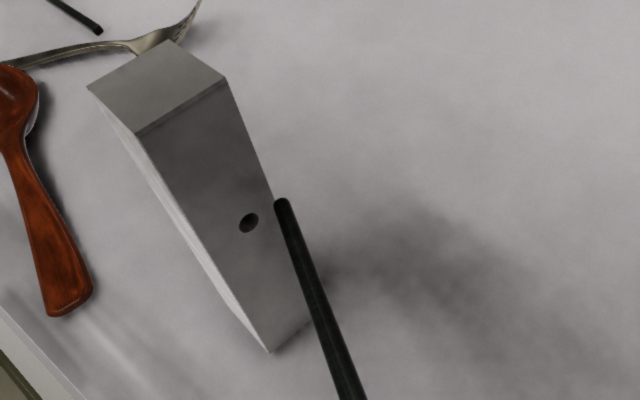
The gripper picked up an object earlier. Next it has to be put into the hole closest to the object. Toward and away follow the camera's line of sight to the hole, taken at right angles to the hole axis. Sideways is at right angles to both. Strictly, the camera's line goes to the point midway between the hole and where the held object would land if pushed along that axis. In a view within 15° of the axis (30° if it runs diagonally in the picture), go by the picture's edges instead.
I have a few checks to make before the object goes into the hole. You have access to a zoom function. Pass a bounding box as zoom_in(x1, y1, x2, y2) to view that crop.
zoom_in(150, 110, 350, 310)
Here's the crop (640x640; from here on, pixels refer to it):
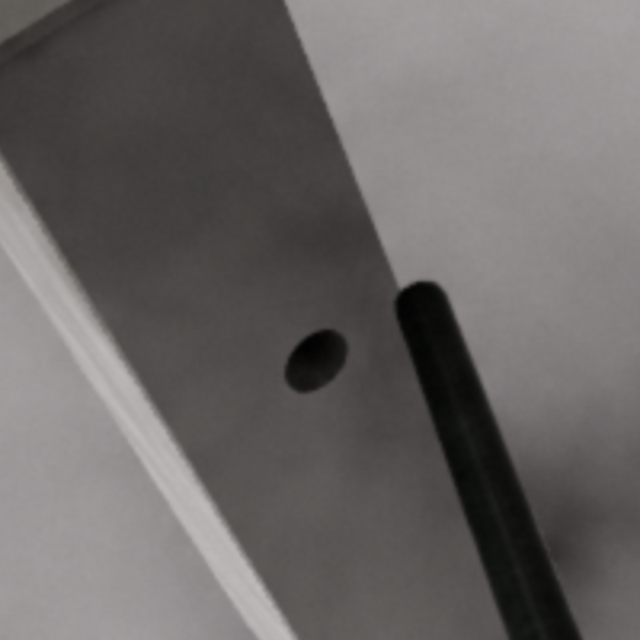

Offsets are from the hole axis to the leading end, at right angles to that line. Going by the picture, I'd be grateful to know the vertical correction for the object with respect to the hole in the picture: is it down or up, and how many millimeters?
Down, 8 mm

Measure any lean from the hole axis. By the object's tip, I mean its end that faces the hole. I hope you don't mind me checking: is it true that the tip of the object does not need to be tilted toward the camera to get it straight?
No

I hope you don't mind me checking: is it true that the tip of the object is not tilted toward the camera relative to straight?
Yes

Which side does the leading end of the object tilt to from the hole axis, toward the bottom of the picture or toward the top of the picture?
up

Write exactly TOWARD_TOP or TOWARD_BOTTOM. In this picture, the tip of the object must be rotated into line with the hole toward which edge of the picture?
TOWARD_BOTTOM

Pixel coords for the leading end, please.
(417, 293)

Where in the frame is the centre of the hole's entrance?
(316, 361)

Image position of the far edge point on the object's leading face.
(431, 308)

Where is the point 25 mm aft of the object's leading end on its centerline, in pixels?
(519, 569)

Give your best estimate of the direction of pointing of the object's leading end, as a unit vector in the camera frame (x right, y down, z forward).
[-0.30, -0.67, 0.68]

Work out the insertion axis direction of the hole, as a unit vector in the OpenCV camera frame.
[-0.63, -0.49, 0.61]

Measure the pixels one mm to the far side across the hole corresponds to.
9.1

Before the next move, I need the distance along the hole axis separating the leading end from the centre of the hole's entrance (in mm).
4 mm

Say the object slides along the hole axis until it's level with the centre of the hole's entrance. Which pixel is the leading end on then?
(384, 265)
